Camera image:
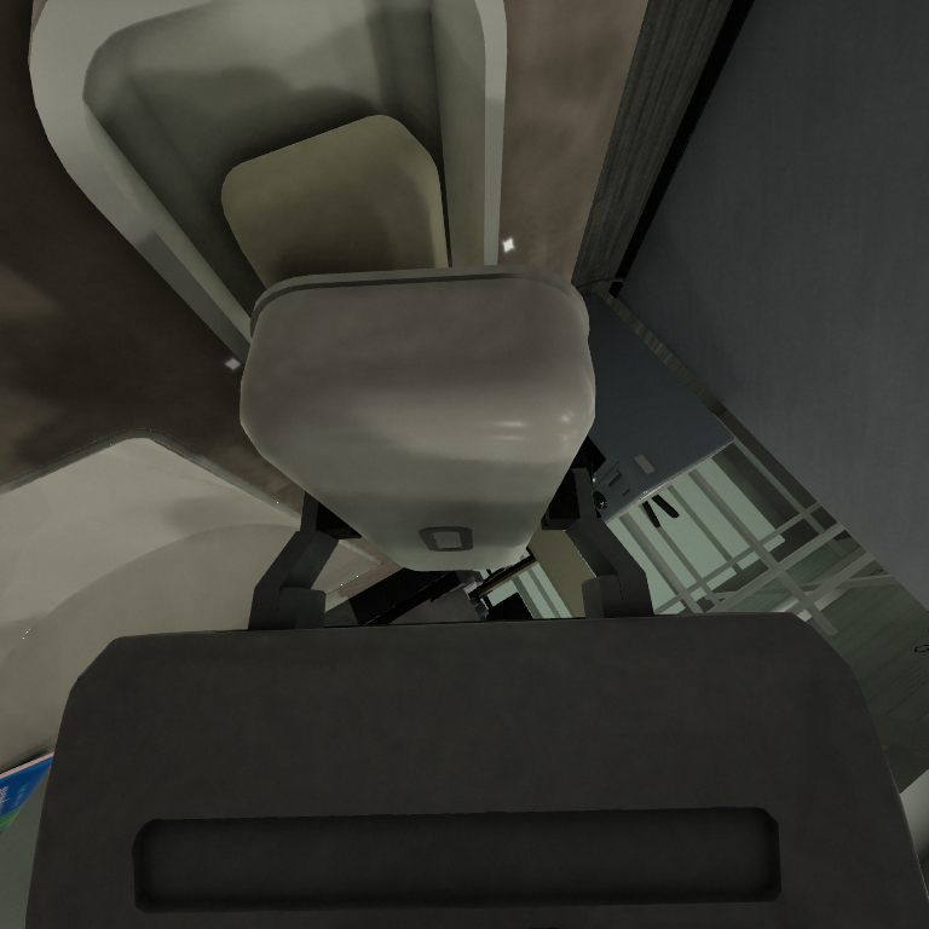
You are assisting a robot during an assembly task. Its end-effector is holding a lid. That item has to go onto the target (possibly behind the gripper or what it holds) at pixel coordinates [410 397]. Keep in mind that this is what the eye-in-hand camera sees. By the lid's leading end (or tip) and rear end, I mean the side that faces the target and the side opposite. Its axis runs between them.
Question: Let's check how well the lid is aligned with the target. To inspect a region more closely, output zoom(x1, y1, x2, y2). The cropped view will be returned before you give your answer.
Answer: zoom(120, 120, 650, 650)
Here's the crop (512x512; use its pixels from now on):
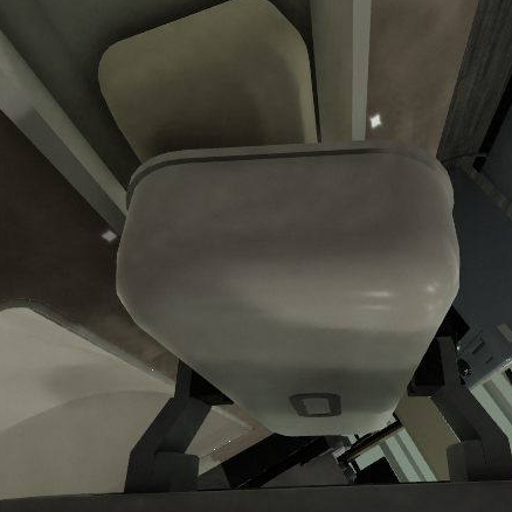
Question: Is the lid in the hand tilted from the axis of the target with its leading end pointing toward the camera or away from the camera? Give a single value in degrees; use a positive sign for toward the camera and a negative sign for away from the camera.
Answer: -6
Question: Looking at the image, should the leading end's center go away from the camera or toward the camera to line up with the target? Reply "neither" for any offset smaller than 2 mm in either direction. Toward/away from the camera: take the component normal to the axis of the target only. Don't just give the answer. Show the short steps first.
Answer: Leading end at (316, 332), target at (280, 268)
Gap along the axis ≈ 20.3 mm
Pushed straight on, it lands at (291, 290)
Its miss has a component of 25.2 px away from the camera
Scale that way ≈ 1.45 px/mm
Offset = 25.2 / 1.45 = 17.4 mm
Answer: toward
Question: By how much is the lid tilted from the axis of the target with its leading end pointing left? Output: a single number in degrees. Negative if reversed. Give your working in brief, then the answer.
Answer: Leading end at (316, 332)
20 mm back along its center line: (317, 385)
If it were straight, that would be at (343, 378)
The difference has a component of 26.5 px left
At about 2.9 px/mm, that's 26.5 / 2.9 = 9.1 mm
Its rear end leans asin(9.1 / 20) = 27° that way, so its leading end points right
Answer: -27
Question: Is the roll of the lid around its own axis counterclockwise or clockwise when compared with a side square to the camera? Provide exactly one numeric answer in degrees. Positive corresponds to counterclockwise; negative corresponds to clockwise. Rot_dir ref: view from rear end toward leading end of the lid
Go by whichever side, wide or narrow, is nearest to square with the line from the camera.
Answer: 5
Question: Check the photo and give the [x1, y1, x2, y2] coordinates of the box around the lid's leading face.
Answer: [86, 133, 475, 391]
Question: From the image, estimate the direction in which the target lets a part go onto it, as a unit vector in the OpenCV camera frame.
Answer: [-0.49, -0.80, 0.35]
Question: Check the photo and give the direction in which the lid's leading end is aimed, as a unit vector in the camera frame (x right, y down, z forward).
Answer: [-0.03, -0.91, 0.40]
